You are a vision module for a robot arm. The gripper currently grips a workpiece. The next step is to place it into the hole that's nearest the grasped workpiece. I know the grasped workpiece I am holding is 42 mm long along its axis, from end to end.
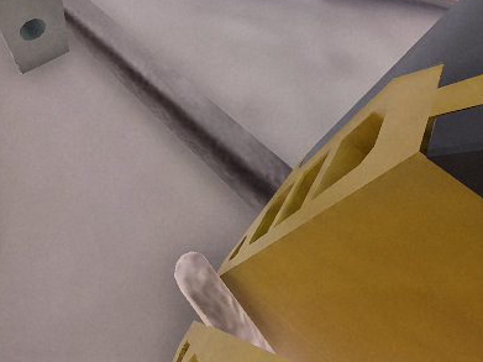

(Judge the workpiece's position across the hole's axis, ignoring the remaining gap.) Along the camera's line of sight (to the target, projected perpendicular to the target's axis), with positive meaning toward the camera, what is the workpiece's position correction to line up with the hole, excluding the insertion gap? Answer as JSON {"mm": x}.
{"mm": 2.6}

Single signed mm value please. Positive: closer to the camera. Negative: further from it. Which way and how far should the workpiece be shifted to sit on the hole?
2.6

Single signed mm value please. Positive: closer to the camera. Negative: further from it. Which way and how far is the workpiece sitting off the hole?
-2.6

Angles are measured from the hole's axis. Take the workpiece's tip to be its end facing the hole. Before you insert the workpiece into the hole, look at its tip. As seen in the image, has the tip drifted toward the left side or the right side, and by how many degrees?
The left side, 3 degrees

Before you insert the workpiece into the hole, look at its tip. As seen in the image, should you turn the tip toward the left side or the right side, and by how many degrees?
The right side, 3 degrees

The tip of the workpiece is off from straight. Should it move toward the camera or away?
away
